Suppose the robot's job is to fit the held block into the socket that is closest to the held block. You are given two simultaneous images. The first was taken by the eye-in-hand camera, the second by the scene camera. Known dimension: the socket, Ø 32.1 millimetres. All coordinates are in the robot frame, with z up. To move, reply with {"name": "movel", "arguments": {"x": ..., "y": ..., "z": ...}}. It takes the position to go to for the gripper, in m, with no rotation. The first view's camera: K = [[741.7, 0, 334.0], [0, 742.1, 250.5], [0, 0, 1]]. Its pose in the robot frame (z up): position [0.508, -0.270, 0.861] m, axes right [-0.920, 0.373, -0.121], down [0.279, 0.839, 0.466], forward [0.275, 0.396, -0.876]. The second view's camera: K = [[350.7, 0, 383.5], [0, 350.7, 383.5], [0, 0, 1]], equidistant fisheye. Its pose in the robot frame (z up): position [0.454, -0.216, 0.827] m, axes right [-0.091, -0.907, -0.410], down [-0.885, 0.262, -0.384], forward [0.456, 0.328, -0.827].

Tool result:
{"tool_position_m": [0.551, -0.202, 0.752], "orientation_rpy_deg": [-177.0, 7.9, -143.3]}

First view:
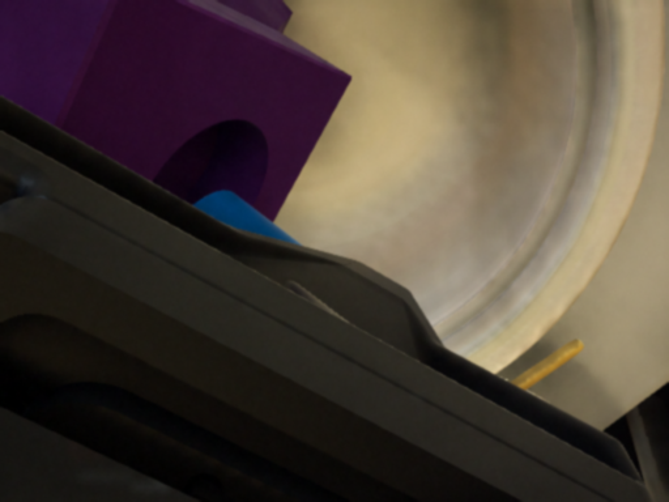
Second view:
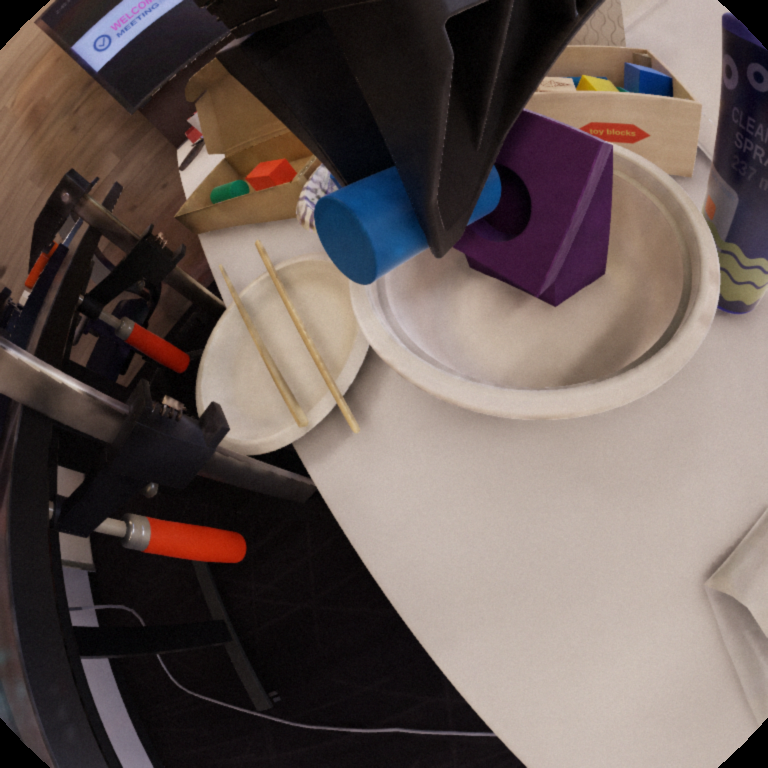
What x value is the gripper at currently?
0.551
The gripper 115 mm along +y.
{"name": "movel", "arguments": {"x": 0.551, "y": -0.087, "z": 0.752}}
